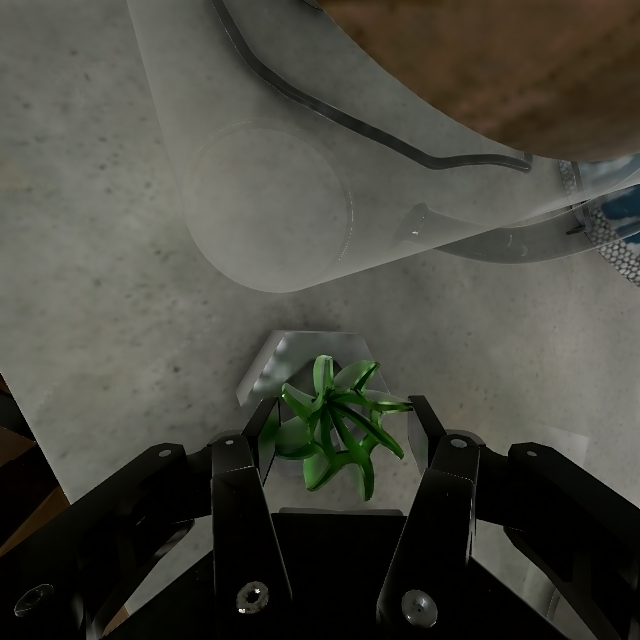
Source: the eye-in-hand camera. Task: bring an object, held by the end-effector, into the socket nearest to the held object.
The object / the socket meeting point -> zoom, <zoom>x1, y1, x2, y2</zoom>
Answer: <zoom>220, 310, 410, 500</zoom>
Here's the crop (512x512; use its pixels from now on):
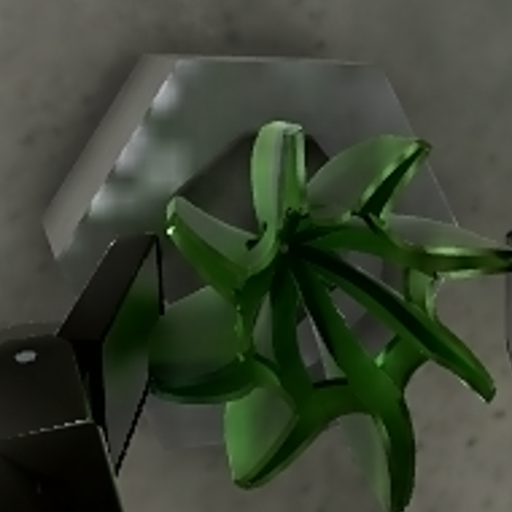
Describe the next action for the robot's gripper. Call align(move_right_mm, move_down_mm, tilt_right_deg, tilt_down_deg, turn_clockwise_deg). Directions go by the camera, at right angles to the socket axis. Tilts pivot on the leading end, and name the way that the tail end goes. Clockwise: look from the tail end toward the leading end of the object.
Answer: align(-0.3, 1.1, 10, 2, 0)
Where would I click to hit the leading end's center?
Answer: [284, 248]
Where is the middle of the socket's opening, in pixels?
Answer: [278, 249]
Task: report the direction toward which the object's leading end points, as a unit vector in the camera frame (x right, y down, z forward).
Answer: [-0.16, 0.04, 0.99]
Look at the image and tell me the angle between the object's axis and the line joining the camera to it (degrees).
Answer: 16 degrees
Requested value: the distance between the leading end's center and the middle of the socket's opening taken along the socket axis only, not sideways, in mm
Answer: 3.1 mm
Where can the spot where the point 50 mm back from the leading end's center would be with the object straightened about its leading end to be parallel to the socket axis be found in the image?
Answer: [397, 329]
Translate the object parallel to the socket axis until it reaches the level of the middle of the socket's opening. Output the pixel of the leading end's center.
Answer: [279, 244]
